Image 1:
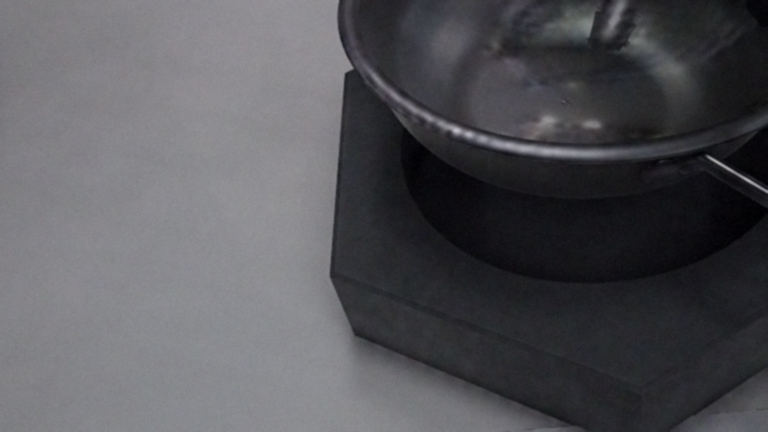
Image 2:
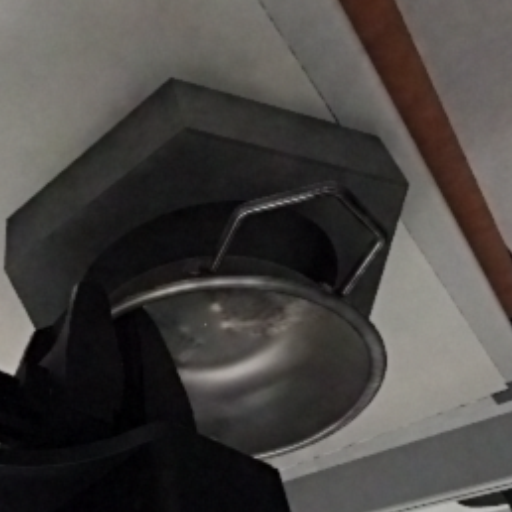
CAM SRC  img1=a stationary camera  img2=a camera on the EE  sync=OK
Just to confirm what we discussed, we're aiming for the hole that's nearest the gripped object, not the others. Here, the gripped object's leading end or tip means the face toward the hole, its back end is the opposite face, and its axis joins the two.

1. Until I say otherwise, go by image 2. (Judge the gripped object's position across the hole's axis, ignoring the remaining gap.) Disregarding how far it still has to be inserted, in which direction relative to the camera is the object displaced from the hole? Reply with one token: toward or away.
away

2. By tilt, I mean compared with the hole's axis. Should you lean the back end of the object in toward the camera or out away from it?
away

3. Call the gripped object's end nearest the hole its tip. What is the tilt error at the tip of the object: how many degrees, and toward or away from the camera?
5° away from the camera

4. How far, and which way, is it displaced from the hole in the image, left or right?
2 mm left

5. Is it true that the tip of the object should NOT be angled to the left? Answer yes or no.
no
